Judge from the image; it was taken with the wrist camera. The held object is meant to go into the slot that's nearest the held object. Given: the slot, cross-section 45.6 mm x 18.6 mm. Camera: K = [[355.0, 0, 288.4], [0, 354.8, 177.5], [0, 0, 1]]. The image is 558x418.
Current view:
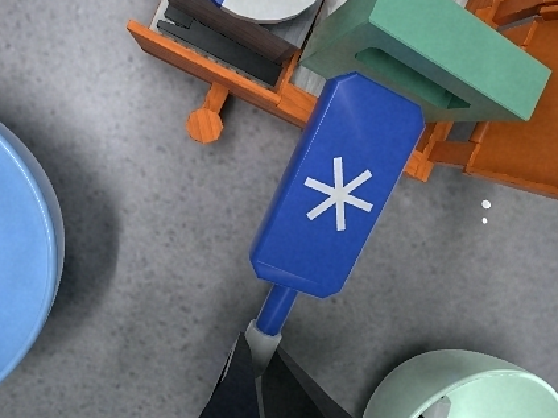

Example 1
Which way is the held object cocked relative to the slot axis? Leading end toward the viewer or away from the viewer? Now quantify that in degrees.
Toward, 6°
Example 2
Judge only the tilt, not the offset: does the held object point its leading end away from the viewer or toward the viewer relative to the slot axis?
Toward
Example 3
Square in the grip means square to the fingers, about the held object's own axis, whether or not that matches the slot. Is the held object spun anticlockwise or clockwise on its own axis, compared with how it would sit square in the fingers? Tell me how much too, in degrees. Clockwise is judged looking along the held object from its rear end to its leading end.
Anticlockwise, 2°
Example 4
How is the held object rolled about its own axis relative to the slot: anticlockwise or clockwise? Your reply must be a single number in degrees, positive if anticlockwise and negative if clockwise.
2
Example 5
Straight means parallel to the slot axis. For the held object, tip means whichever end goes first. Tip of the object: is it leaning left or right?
Right.
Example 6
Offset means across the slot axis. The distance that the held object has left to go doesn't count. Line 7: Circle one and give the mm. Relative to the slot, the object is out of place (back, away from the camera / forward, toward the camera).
Forward, toward the camera, 2.3 mm
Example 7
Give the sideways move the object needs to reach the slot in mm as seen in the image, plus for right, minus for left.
+8.1 mm
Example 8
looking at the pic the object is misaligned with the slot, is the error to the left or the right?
to the left
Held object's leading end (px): [383, 88]
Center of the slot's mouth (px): [411, 81]
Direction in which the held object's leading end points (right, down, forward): [0.42, -0.90, -0.14]
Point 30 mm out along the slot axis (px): [377, 154]
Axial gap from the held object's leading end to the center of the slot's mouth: 7.1 mm
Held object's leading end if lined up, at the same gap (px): [403, 98]
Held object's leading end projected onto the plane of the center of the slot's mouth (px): [392, 71]
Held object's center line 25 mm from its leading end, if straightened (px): [355, 150]
